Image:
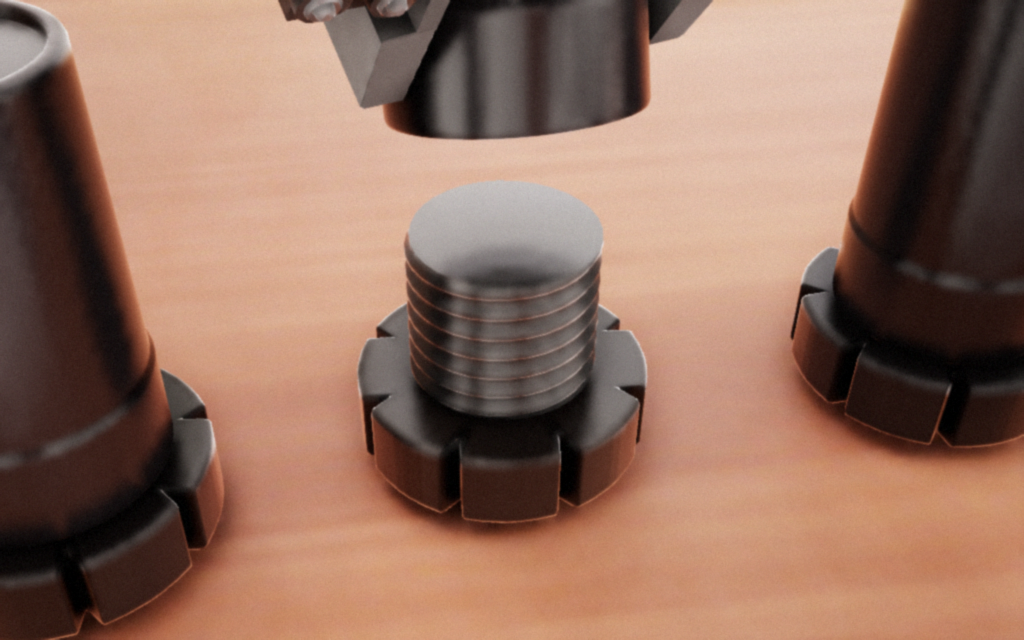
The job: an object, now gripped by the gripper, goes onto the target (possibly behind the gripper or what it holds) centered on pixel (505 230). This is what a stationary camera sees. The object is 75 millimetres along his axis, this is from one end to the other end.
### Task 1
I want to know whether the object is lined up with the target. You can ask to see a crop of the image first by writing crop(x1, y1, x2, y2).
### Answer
crop(360, 0, 800, 440)
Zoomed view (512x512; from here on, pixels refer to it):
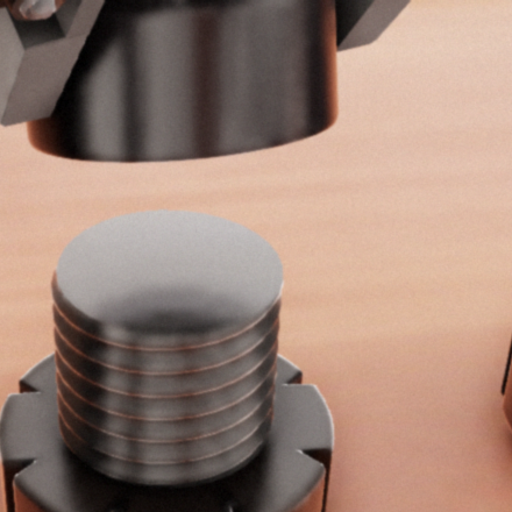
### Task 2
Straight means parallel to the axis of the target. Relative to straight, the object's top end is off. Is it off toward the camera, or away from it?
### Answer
away
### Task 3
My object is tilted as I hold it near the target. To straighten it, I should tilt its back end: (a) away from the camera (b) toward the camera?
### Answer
b
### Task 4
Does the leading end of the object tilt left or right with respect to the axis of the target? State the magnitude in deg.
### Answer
5° right
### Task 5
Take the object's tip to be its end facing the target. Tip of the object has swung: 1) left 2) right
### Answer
2
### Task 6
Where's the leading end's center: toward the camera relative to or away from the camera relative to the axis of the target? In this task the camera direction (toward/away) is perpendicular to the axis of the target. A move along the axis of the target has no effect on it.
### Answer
Toward
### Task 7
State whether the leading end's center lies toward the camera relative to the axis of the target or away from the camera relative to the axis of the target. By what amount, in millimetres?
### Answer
2 mm toward
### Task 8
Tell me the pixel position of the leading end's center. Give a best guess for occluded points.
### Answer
(183, 128)
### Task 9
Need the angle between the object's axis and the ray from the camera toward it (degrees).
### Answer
79
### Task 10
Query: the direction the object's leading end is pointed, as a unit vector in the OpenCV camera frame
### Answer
[0.08, 0.93, 0.37]
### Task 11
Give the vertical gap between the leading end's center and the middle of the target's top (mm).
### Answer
25
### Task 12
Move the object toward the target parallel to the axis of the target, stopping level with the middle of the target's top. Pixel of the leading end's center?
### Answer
(180, 276)
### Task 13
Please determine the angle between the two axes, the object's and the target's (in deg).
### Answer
16
